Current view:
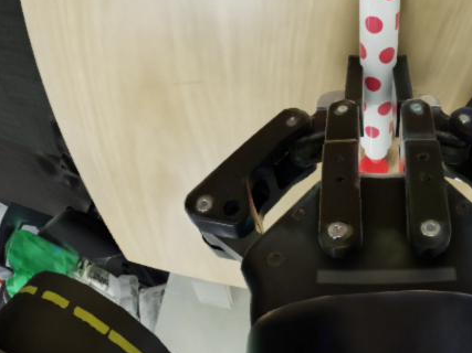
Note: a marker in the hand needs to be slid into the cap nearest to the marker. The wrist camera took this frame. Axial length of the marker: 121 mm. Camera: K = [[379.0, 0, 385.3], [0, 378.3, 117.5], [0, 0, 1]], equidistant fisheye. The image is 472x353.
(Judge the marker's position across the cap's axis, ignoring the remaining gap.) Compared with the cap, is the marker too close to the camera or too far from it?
Too far
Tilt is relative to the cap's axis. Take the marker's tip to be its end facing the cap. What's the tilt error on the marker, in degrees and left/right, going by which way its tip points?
8.6° right
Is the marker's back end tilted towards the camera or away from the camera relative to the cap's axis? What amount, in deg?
Towards, 1.7°
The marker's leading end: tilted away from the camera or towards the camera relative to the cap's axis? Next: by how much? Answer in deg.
Away, 1.7°
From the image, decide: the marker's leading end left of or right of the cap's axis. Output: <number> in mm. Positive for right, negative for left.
0.1
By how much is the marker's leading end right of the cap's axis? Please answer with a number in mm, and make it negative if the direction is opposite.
0.1
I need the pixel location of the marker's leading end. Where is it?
(375, 160)
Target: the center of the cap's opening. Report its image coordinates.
(374, 166)
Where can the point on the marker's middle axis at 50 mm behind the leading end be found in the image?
(377, 92)
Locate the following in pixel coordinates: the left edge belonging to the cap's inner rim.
(362, 163)
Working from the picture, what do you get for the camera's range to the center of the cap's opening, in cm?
22.3 cm
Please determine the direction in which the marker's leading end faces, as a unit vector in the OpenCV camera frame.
[-0.03, 0.75, 0.67]
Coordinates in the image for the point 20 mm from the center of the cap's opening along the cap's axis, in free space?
(380, 142)
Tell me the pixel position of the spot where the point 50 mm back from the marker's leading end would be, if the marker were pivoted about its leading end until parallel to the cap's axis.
(392, 93)
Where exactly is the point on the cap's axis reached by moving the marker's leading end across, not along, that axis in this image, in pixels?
(375, 162)
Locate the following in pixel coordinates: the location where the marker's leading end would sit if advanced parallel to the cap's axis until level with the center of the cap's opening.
(374, 163)
